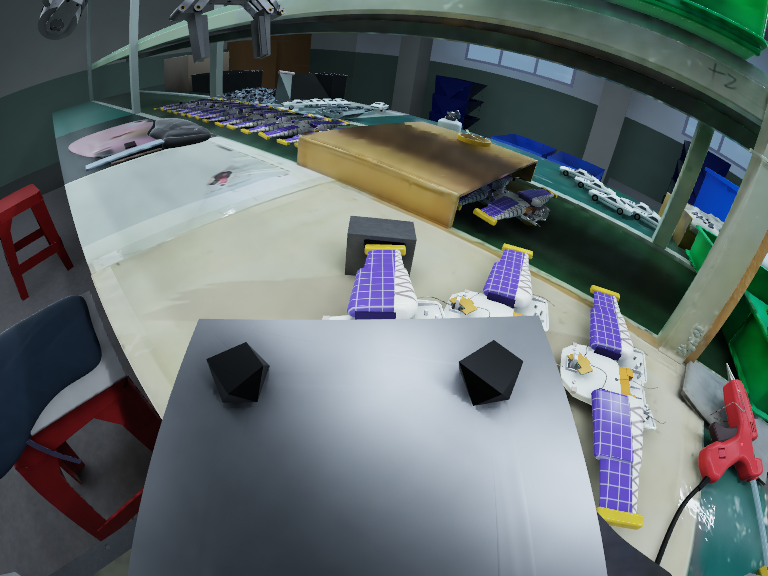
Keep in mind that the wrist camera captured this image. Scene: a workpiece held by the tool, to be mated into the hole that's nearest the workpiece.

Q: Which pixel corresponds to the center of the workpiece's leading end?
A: [385, 247]
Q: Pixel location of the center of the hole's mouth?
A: [384, 245]
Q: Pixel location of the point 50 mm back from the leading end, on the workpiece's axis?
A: [385, 270]
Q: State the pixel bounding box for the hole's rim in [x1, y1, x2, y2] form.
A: [362, 238, 406, 252]
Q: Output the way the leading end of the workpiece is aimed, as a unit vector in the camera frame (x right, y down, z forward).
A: [0.00, -0.50, 0.86]
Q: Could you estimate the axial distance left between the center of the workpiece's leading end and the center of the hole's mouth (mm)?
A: 2.9 mm
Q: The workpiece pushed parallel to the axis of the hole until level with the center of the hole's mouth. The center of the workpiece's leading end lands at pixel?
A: [385, 246]
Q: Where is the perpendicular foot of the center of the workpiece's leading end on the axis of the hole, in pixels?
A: [384, 247]
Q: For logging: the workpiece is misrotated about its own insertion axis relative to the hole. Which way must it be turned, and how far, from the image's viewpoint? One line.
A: clockwise 5 degrees
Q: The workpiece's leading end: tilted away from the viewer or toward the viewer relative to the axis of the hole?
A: away
